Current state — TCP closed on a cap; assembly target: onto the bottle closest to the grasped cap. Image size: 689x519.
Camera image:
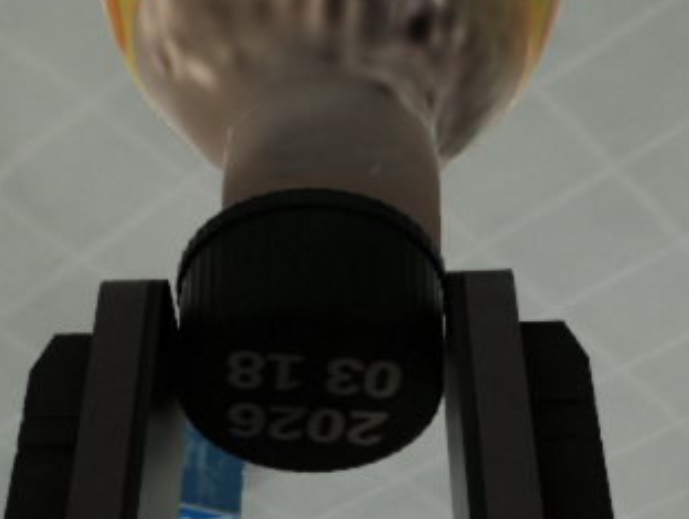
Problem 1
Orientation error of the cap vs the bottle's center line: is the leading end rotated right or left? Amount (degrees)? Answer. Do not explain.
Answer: 0 deg
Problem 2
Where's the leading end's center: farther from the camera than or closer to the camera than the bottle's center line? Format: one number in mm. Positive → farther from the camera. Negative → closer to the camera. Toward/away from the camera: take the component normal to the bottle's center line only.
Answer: 2.7
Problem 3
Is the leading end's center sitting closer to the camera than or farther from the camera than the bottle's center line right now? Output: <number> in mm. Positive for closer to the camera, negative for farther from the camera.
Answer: -2.7
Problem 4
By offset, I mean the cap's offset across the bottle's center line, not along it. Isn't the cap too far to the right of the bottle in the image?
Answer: No
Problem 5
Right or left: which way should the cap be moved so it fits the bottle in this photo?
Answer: right
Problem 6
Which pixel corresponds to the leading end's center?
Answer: [312, 284]
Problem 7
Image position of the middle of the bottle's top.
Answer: [330, 252]
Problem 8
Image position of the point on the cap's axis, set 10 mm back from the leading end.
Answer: [311, 351]
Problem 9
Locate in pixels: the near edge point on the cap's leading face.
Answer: [311, 185]
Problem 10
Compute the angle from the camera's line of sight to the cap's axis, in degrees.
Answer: 47
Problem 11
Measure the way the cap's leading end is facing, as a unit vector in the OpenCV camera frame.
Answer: [0.01, -0.78, 0.63]
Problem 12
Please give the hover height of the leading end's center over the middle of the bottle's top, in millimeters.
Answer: 2.4
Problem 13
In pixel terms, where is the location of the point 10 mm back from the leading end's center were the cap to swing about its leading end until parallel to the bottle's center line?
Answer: [311, 351]
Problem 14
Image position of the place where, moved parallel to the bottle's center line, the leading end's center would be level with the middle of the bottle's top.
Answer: [312, 269]
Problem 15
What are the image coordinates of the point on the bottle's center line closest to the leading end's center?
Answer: [330, 267]
